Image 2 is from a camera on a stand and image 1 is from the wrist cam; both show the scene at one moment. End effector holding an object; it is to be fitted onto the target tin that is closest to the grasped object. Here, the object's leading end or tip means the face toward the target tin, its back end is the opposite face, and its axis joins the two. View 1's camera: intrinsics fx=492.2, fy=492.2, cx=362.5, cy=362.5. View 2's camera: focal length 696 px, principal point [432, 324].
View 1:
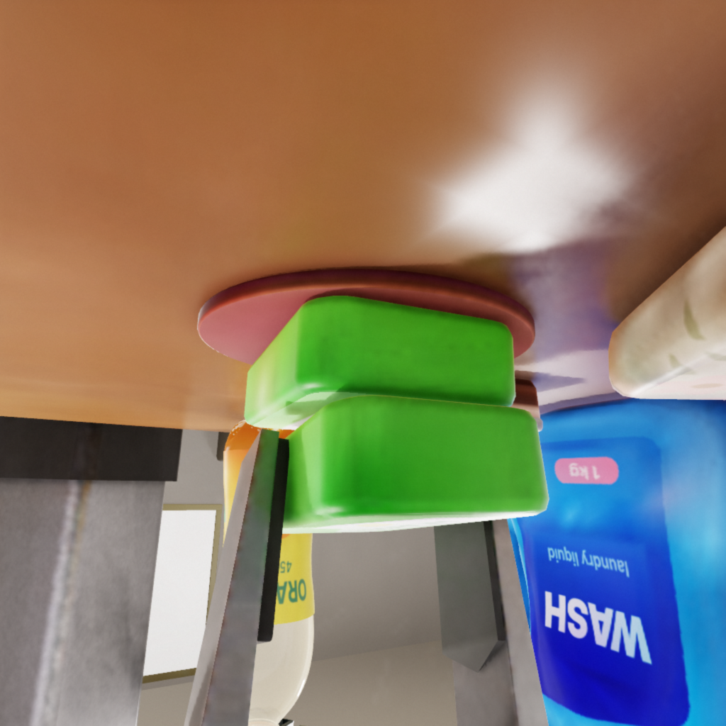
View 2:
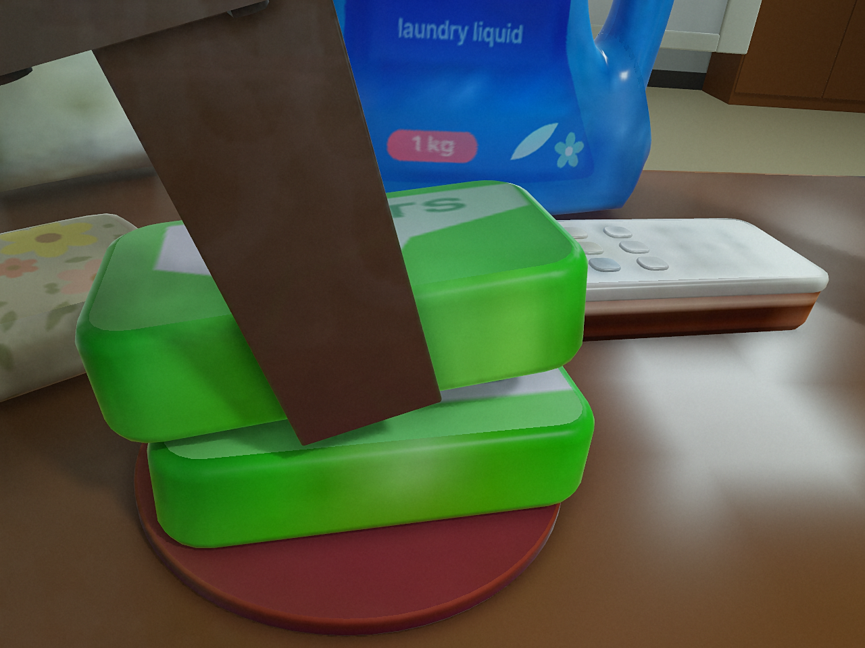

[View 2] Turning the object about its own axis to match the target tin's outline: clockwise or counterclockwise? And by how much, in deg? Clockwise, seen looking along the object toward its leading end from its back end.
Counterclockwise, 1 degree

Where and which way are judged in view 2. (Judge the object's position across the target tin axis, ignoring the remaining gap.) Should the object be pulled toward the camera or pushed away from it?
pulled

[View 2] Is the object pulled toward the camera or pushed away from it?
pushed

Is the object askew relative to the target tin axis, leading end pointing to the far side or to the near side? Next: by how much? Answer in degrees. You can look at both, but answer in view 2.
Far side, 1 degree

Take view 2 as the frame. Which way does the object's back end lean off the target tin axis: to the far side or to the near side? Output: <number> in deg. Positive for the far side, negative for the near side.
-1

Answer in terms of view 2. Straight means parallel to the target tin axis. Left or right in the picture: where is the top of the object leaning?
Left

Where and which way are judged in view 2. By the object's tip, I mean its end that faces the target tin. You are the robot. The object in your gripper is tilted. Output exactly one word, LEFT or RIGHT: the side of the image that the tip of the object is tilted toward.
RIGHT

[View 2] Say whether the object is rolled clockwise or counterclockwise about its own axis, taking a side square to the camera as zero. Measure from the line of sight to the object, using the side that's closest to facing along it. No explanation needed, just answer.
Counterclockwise

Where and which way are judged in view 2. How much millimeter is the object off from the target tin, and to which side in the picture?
5.4 mm to the left

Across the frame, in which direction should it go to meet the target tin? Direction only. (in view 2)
right

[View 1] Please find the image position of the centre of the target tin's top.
[356, 419]

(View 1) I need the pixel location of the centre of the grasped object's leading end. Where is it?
[368, 442]

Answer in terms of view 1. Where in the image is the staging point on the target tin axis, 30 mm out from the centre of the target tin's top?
[352, 531]

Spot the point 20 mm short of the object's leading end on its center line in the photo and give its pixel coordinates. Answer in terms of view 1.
[370, 519]

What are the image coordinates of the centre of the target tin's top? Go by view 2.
[372, 368]

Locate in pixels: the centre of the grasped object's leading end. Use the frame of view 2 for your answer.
[347, 338]

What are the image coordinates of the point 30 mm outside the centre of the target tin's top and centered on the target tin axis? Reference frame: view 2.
[378, 234]

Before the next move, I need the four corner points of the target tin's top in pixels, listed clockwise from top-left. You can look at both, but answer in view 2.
[167, 316], [520, 300], [612, 428], [142, 474]

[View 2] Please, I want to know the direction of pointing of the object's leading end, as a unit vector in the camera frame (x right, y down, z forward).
[0.05, 0.85, 0.52]

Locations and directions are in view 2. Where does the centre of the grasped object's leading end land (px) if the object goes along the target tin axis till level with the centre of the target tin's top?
[346, 365]

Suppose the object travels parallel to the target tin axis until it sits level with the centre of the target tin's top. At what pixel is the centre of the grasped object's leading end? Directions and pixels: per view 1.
[368, 418]

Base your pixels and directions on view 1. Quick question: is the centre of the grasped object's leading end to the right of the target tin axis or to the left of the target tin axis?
Right
